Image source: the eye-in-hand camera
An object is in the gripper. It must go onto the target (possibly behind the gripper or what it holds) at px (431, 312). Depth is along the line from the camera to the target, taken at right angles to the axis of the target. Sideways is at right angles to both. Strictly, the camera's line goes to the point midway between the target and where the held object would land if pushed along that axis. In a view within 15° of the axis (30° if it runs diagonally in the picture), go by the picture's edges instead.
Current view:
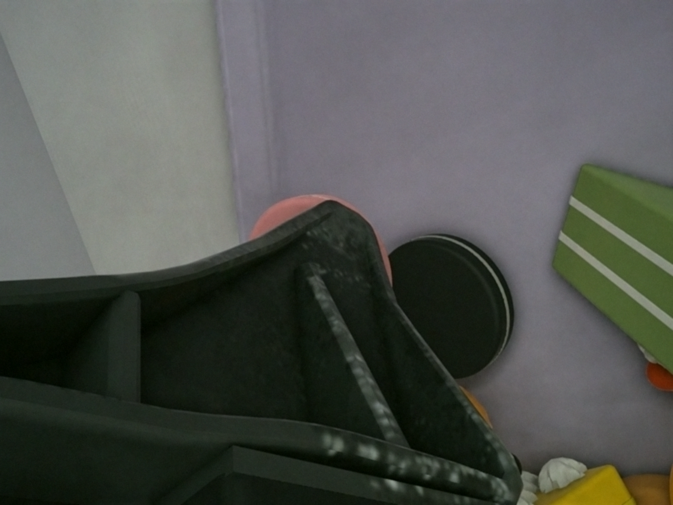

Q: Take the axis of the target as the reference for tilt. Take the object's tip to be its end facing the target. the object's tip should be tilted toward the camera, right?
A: yes

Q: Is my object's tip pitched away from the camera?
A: Yes.

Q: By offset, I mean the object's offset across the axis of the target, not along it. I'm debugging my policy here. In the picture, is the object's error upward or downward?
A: Upward

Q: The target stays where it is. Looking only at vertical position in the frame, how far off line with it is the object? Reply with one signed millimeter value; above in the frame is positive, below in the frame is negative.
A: +24.7 mm

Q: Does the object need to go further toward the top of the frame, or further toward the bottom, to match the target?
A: Further toward the bottom

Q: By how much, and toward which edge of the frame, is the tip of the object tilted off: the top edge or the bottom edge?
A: 3° toward the bottom edge

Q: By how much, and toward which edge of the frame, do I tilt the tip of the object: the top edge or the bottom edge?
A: 3° toward the top edge

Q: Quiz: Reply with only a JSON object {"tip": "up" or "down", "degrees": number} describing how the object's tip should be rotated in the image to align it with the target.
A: {"tip": "up", "degrees": 3}
